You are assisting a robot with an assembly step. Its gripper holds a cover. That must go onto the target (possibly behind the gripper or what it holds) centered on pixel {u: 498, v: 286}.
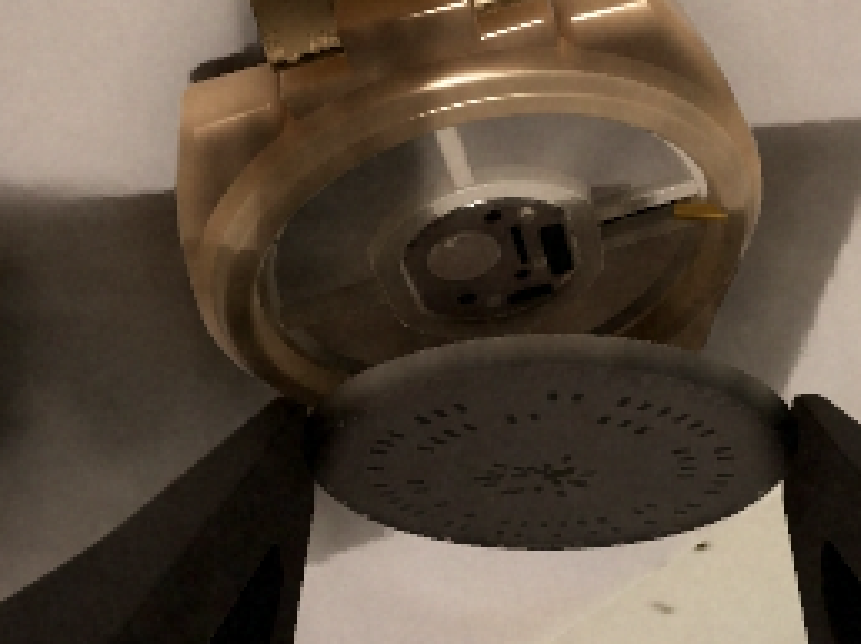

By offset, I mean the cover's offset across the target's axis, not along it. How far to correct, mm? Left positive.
1.1 mm
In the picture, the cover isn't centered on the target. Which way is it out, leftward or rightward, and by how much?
Rightward, 1.1 mm
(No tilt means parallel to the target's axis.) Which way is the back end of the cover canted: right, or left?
It's canted left.
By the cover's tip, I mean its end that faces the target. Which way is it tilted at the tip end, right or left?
right
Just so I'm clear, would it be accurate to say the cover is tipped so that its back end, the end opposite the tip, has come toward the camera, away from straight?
No
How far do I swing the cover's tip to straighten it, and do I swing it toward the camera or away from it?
2°, away from the camera
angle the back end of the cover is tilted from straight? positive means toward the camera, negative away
-2°
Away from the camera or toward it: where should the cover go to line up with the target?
Toward it
